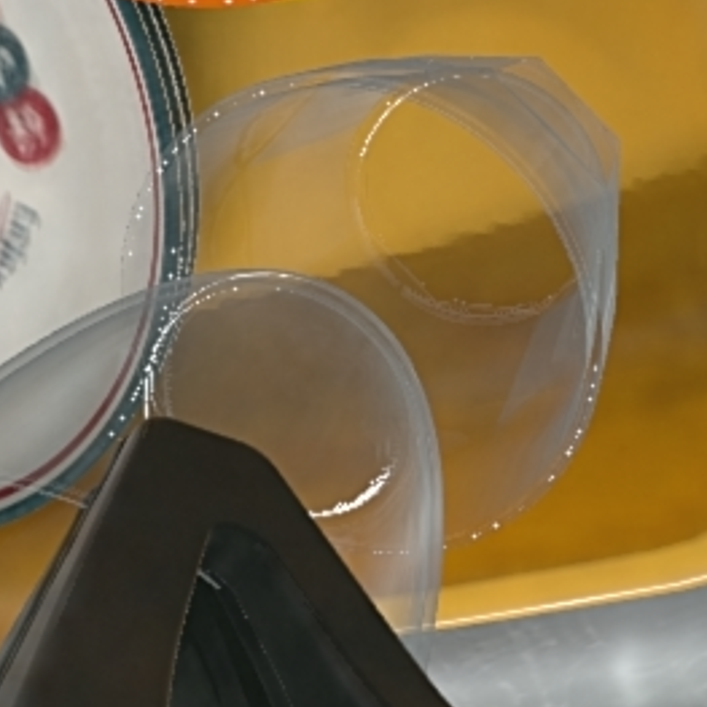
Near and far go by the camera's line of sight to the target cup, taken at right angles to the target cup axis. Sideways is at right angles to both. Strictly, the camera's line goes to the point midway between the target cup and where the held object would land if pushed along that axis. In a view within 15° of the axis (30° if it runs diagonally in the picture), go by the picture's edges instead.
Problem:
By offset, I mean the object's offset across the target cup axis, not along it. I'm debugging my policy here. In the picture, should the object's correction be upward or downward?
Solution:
Upward
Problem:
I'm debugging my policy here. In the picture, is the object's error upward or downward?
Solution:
Downward
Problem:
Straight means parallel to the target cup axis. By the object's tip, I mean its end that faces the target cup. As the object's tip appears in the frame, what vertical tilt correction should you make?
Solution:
Tip tilted down
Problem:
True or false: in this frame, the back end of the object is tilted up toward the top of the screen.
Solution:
False
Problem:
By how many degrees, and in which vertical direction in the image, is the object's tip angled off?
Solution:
6° up
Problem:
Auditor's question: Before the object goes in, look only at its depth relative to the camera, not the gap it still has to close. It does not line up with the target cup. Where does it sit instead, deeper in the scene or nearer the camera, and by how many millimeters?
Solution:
Deeper in the scene, 11.8 mm
